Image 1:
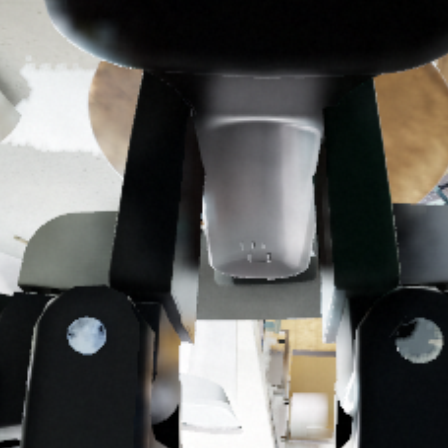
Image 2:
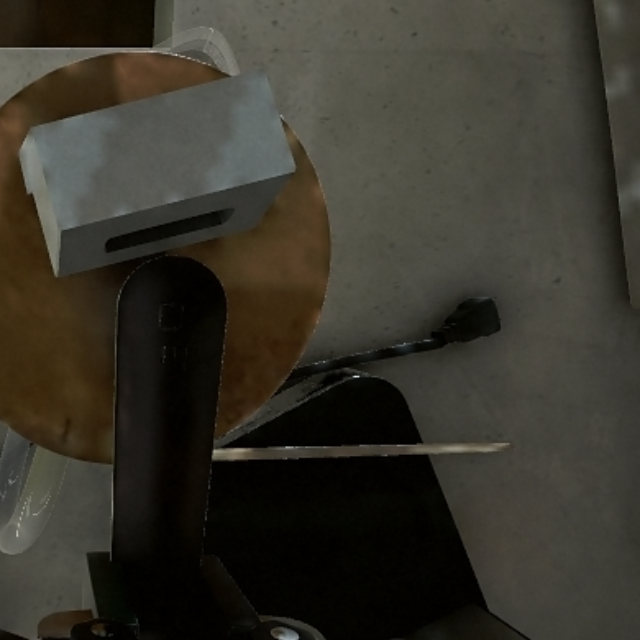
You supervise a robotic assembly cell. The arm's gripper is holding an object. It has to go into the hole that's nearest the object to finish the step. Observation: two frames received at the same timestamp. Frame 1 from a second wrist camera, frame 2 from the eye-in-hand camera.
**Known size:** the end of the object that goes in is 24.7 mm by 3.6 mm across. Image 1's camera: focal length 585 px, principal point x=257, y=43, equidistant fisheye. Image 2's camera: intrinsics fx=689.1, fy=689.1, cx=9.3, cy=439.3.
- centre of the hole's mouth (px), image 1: x=263, y=268
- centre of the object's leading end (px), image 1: x=258, y=272
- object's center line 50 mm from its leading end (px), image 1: x=261, y=210
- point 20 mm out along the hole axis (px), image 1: x=241, y=264
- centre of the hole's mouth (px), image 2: x=168, y=230
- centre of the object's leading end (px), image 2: x=175, y=256
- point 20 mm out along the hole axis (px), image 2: x=192, y=312
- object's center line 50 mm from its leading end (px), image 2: x=160, y=478
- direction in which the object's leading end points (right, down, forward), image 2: [0.06, -1.00, -0.05]
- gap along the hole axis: 6.9 mm
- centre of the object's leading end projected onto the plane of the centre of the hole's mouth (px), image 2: x=167, y=228
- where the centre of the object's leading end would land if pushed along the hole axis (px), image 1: x=265, y=273

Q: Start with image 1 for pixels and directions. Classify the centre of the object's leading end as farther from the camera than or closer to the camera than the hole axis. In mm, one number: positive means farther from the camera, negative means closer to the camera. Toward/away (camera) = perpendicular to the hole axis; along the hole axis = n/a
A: -0.8

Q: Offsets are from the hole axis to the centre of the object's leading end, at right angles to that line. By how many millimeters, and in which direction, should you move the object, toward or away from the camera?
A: 0.8 mm away from the camera

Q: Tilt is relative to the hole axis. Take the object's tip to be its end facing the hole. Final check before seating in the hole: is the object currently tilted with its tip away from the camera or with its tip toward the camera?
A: It is tilted with its tip 15° away from the camera.

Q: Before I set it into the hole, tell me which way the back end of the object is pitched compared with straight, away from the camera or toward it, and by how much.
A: Toward the camera by 15°

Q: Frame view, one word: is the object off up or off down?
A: down

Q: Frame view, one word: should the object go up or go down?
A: up

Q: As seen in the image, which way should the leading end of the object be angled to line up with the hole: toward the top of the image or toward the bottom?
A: top

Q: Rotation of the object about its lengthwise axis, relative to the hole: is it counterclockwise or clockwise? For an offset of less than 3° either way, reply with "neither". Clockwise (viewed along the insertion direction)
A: neither
